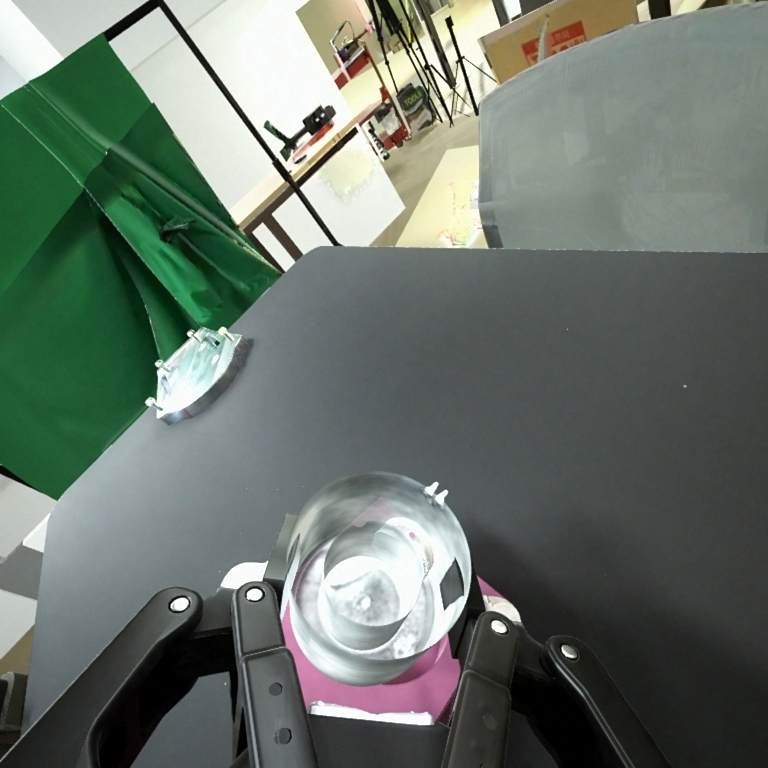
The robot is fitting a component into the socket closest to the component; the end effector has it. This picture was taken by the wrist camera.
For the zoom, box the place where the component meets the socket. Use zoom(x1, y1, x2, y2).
zoom(190, 398, 560, 768)
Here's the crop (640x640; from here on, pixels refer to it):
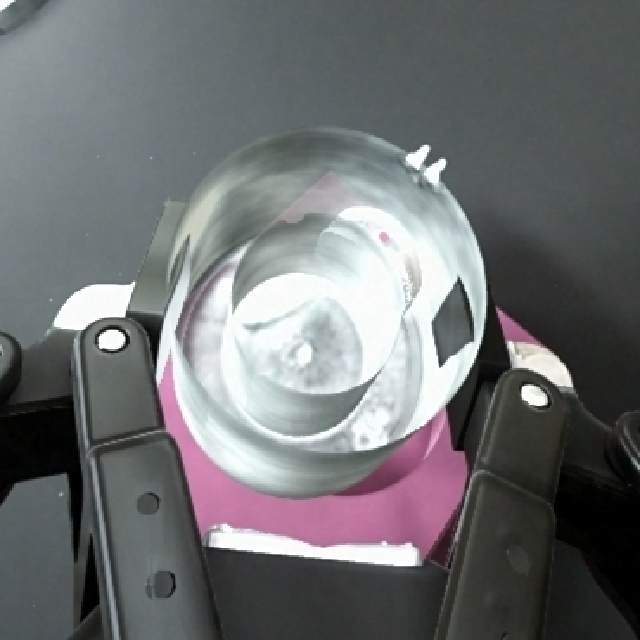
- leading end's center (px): (299, 349)
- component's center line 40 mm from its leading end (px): (323, 283)
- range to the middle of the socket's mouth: 21.5 cm
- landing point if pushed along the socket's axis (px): (289, 390)
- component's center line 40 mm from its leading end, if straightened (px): (321, 260)
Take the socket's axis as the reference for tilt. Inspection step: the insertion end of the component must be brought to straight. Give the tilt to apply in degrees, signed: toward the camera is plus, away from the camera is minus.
6°
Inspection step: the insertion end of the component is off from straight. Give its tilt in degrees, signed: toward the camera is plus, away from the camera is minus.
-6°
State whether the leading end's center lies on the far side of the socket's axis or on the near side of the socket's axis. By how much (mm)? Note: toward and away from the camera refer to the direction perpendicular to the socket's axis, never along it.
near side, 10.7 mm
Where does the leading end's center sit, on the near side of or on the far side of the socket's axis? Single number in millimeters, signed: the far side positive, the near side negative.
-10.7
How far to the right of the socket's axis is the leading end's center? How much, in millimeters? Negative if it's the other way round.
-10.6
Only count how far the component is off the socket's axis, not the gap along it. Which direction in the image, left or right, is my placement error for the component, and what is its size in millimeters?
Left, 10.6 mm
